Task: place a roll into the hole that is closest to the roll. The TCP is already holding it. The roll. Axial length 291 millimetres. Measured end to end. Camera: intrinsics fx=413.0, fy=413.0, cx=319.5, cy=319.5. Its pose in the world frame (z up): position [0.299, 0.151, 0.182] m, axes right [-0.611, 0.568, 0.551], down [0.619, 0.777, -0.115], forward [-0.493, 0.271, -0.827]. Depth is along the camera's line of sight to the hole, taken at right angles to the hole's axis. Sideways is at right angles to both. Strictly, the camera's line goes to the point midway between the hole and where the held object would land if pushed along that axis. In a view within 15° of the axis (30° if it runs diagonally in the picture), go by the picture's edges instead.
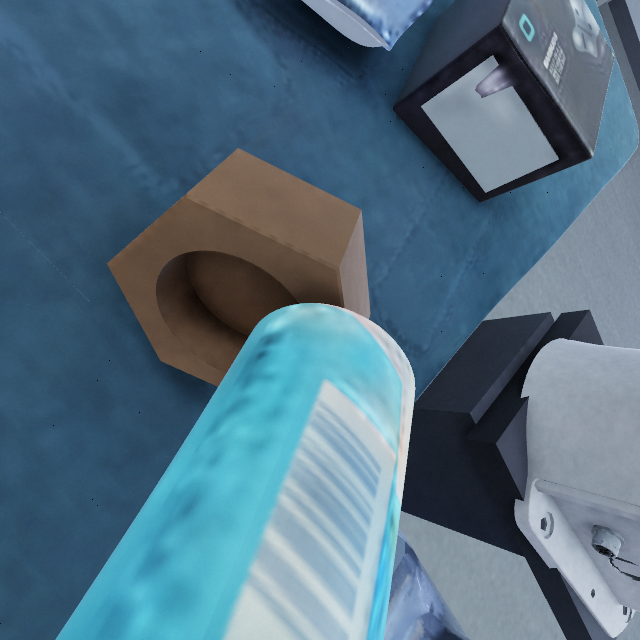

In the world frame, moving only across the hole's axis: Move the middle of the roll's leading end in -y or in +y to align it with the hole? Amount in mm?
21 mm -y

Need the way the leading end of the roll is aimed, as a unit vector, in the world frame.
[-0.90, -0.09, -0.42]

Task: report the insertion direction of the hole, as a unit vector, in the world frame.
[-0.91, -0.16, -0.39]

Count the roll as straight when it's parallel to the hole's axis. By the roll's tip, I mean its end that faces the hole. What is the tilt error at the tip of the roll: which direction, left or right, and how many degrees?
Right, 3°

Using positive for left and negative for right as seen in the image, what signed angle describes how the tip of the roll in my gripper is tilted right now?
-3°

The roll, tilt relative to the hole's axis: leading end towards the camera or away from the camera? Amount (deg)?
4° away

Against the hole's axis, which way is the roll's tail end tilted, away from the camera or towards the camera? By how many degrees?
4° towards

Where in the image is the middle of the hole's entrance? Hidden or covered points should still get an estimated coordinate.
(232, 323)

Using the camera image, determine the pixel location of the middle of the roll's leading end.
(330, 371)

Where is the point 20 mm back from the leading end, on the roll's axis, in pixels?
(308, 430)

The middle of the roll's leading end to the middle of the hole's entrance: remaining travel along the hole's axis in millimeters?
11 mm

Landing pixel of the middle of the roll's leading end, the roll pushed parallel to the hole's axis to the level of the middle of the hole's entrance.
(339, 344)

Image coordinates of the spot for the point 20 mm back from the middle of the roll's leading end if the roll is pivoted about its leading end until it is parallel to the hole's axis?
(310, 435)

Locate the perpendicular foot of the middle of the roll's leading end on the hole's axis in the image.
(217, 348)
